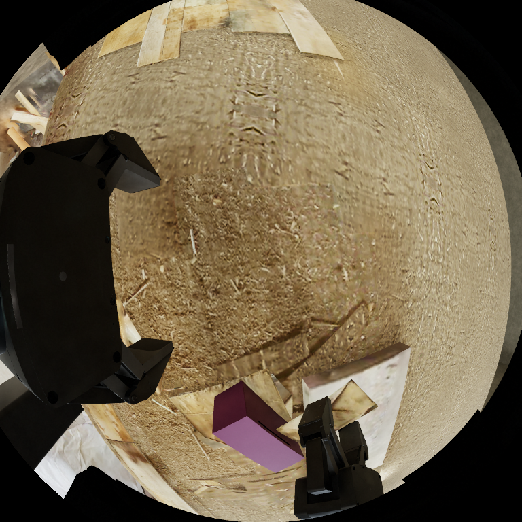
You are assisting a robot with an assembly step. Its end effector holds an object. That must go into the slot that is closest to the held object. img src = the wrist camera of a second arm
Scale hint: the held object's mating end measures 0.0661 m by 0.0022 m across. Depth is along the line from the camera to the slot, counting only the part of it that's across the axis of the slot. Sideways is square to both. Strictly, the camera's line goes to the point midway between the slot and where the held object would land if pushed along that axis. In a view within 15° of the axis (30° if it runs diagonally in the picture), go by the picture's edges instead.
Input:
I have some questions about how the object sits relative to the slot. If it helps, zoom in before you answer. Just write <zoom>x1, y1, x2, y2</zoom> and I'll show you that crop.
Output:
<zoom>210, 340, 370, 500</zoom>
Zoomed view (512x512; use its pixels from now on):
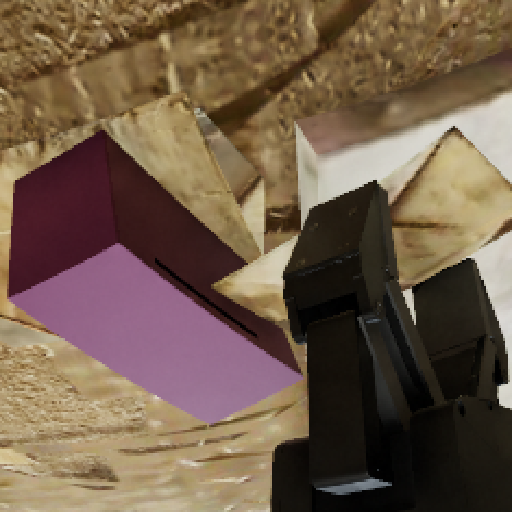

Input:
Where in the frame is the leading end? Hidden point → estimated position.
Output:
(258, 313)

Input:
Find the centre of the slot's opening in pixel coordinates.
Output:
(210, 302)

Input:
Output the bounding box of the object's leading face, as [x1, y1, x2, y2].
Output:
[211, 284, 300, 337]

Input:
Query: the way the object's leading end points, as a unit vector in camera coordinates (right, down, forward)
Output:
[-0.77, 0.63, 0.10]

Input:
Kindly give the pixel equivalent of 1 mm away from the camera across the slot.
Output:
0.9

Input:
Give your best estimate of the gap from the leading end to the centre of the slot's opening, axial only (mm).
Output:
3.7 mm

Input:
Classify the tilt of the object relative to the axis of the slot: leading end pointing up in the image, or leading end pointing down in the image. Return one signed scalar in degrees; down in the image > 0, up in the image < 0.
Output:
-5

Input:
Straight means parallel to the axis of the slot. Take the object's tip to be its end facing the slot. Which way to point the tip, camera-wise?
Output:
Toward the camera.

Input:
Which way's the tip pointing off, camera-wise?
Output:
Away from the camera.

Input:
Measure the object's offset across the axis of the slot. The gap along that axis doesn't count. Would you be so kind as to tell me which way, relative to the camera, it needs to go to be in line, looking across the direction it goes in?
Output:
Toward the camera

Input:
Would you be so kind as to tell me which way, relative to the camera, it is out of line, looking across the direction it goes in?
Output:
Away from the camera
